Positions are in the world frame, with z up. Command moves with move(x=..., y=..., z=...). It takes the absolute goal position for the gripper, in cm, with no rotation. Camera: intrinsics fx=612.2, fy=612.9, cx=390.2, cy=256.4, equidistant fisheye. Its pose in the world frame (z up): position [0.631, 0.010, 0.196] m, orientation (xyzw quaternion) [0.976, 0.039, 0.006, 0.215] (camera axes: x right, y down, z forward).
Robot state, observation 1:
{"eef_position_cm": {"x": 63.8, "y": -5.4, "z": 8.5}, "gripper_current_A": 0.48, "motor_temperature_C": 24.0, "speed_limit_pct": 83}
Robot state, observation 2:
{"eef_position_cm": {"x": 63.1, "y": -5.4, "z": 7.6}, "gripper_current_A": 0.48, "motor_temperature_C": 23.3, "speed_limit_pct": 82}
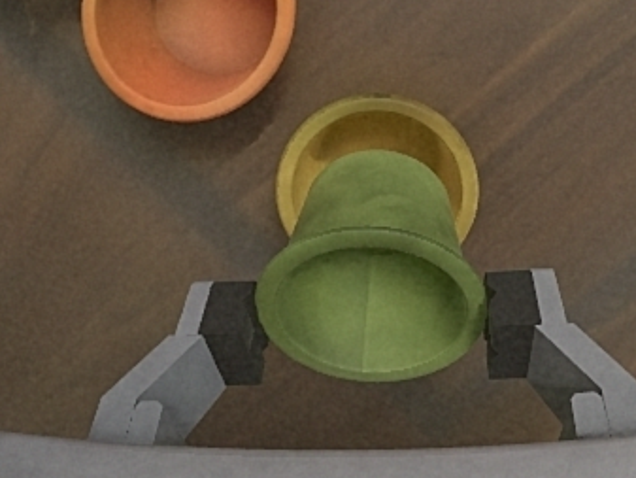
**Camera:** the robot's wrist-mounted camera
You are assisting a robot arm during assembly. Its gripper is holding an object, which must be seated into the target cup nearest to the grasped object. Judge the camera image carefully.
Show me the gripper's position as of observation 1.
{"x": 63.8, "y": -5.4, "z": 8.5}
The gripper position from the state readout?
{"x": 63.1, "y": -5.4, "z": 7.6}
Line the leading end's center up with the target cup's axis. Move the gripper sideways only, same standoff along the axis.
move(x=63.0, y=-5.4, z=7.6)
